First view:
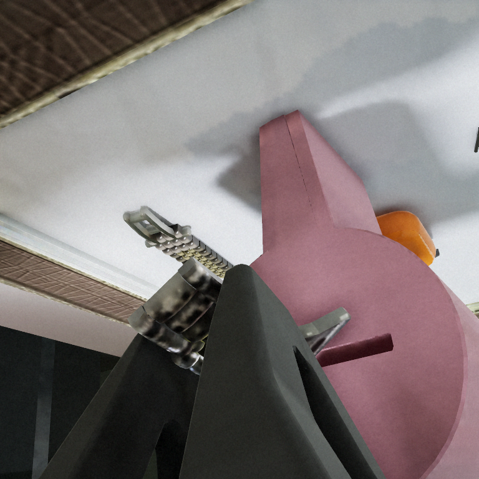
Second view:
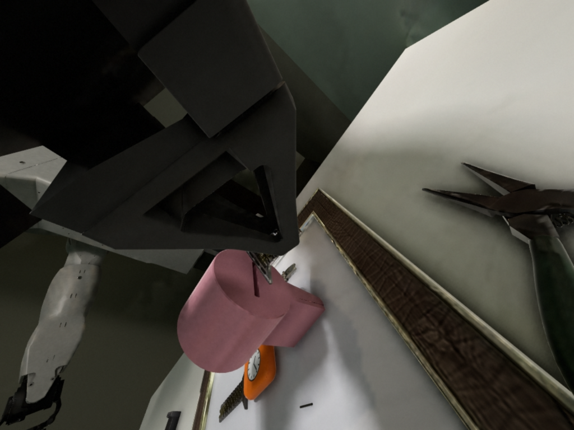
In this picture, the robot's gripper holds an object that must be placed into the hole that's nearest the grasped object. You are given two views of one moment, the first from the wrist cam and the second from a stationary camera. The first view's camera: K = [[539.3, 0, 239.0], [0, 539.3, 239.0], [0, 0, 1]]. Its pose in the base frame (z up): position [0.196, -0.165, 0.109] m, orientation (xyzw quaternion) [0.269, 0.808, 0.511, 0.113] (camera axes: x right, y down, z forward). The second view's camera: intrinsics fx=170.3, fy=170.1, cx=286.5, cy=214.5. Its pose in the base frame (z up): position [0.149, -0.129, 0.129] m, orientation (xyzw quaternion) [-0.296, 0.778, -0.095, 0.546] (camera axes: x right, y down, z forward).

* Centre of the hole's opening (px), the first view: (315,359)
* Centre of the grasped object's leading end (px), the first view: (292,373)
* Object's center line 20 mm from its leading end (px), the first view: (226,342)
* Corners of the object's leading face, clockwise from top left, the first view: (344,308), (353,318), (242,434), (236,423)
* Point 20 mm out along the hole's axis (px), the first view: (265,341)
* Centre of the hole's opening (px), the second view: (255,277)
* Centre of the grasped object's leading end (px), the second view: (256,265)
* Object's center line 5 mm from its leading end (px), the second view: (261,260)
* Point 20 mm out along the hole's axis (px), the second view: (271,254)
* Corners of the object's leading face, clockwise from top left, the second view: (243,249), (246,250), (271,284), (268,284)
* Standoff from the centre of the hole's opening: 6.9 mm
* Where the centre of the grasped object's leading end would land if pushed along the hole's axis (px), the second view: (251,273)
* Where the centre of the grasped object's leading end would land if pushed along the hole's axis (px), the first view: (308,377)
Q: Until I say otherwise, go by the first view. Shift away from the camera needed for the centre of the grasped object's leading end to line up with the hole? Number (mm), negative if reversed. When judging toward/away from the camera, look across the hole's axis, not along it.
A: -0.4
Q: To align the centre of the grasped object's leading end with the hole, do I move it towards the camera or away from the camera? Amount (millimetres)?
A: 0.4 mm towards
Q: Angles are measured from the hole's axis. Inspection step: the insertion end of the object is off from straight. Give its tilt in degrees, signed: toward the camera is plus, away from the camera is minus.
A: 8°
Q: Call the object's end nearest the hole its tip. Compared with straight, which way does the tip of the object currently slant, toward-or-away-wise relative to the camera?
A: Toward the camera
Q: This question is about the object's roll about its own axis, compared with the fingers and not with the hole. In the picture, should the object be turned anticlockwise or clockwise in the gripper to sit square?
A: clockwise
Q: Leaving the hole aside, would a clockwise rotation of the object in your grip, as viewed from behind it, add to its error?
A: No
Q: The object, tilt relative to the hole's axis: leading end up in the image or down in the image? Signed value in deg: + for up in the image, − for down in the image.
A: -4
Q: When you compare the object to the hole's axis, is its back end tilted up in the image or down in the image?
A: Up
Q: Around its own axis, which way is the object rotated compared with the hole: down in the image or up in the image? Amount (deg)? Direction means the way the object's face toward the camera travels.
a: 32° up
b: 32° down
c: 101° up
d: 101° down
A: a
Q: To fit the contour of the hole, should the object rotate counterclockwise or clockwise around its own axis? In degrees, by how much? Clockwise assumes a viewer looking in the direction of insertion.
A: 32° clockwise
